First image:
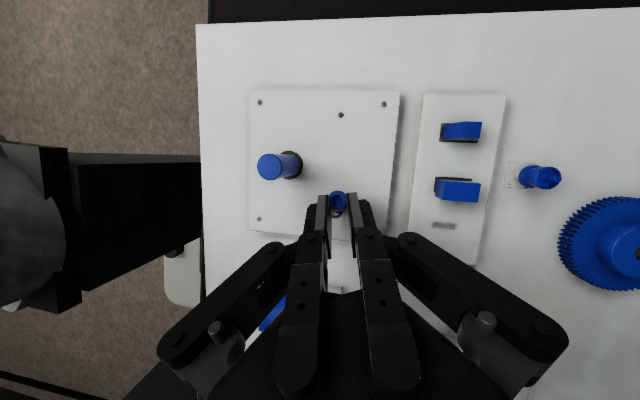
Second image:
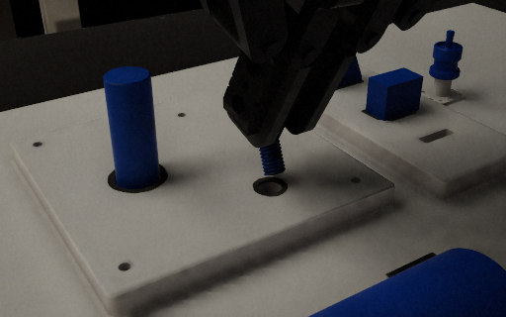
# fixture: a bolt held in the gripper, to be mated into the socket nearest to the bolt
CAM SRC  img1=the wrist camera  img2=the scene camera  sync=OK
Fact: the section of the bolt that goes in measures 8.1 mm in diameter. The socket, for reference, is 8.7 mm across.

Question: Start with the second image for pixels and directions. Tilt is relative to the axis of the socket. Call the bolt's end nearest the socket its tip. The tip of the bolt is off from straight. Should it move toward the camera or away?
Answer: away

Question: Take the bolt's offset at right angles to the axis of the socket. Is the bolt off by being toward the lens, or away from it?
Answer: Away from the lens, 3.9 mm.

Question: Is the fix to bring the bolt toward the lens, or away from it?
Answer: Toward the lens, 3.9 mm.

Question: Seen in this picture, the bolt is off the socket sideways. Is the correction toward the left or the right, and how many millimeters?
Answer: Toward the left, 1.6 mm

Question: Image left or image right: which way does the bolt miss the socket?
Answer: Image right

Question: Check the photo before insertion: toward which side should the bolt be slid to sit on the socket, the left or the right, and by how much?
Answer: The left, 1.6 mm

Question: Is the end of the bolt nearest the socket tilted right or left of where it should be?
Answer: right
